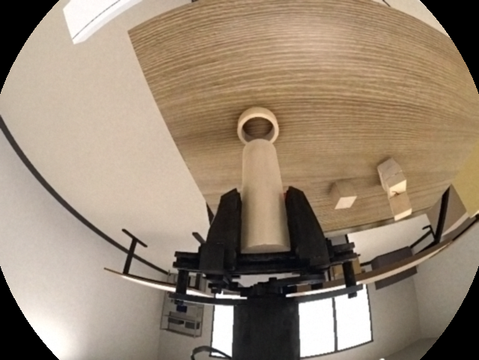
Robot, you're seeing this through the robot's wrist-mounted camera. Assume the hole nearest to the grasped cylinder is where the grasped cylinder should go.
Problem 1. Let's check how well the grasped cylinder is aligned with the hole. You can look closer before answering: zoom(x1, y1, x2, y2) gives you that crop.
zoom(170, 110, 360, 300)
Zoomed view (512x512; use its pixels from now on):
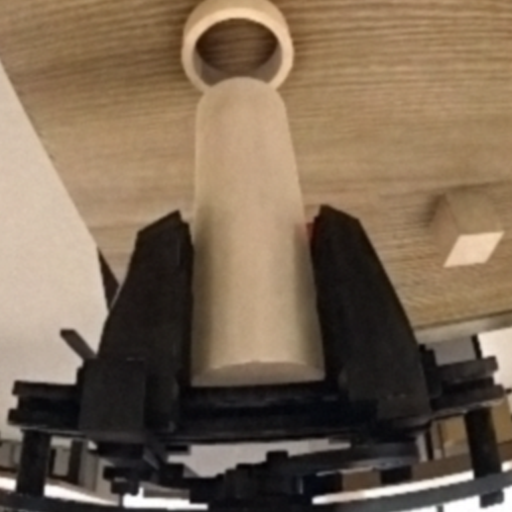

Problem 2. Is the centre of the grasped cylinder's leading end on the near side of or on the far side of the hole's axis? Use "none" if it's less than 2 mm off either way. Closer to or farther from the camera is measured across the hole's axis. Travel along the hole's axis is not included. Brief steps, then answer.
Leading end at [240, 113], hole at [237, 58]
Gap along the axis ≈ 25.5 mm
Pushed straight in, it lands at [237, 70]
Its miss has a component of 12.3 px to the far side
Scale that way ≈ 2.27 px/mm
Offset = 12.3 / 2.27 = 5.4 mm
=> far side

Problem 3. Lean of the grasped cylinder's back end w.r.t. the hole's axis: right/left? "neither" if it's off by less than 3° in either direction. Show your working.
Leading end at [240, 113]
50 mm back along its center line: [250, 235]
If it were straight, that would be at [248, 237]
The difference has a component of 2.1 px right
At about 3.91 px/mm, that's 2.1 / 3.91 = 0.5 mm
Its back end leans asin(0.5 / 50) = 1° that way, so its leading end points left
=> neither
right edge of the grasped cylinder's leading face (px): [284, 110]
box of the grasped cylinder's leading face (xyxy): [196, 76, 284, 146]
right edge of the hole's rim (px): [282, 55]
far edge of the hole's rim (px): [240, 94]
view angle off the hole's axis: 32°
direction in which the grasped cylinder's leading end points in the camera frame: [0.03, -0.73, 0.68]
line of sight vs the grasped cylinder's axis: 38°
